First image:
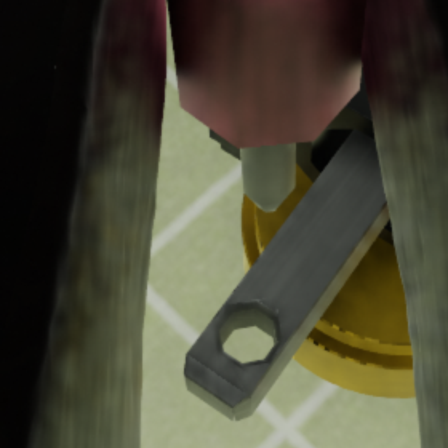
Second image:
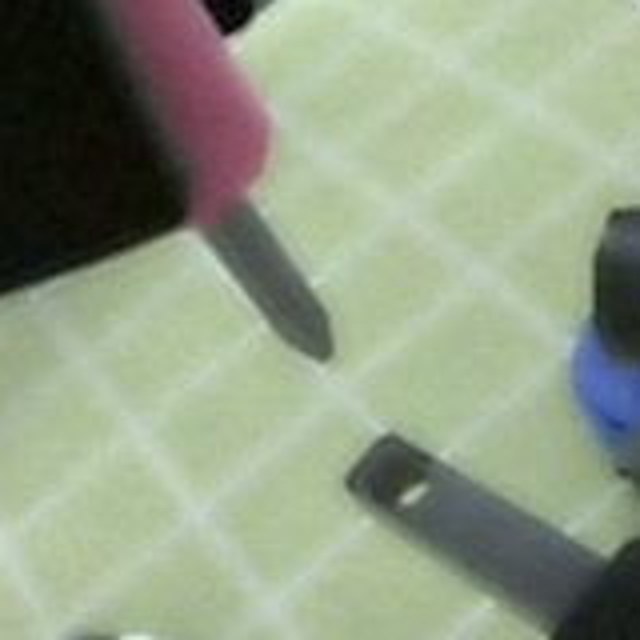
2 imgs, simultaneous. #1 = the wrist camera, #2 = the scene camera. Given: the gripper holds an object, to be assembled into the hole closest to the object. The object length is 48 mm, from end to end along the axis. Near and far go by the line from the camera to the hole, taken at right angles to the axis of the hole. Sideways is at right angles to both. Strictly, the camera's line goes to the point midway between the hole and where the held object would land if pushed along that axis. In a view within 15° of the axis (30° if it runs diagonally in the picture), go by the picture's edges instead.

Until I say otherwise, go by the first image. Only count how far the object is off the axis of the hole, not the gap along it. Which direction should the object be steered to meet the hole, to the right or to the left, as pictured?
It should be steered to the left.
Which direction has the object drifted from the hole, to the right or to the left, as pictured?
It has drifted to the right.
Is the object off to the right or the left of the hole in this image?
The right
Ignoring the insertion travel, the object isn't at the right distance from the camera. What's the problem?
It's too far from the camera.
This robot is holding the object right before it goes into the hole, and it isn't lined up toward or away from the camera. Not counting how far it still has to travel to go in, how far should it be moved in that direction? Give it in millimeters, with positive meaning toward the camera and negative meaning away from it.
+3.3 mm
